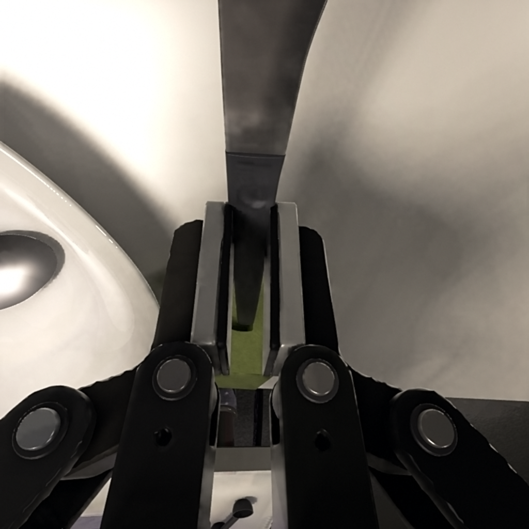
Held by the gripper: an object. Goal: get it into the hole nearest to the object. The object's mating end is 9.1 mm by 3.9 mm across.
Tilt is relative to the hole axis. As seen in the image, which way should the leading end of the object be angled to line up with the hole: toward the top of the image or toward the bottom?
bottom
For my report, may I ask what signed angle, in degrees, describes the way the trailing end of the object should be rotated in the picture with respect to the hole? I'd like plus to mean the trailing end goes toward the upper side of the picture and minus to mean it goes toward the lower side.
+6°
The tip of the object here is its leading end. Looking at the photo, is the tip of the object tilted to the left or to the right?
To the right.
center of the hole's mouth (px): [240, 324]
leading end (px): [245, 322]
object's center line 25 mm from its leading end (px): [246, 305]
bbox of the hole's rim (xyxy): [228, 316, 253, 331]
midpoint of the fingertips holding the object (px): [250, 226]
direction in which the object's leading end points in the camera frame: [-0.08, 0.47, 0.88]
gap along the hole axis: 4 mm
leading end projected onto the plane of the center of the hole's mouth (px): [243, 324]
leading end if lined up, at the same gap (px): [242, 321]
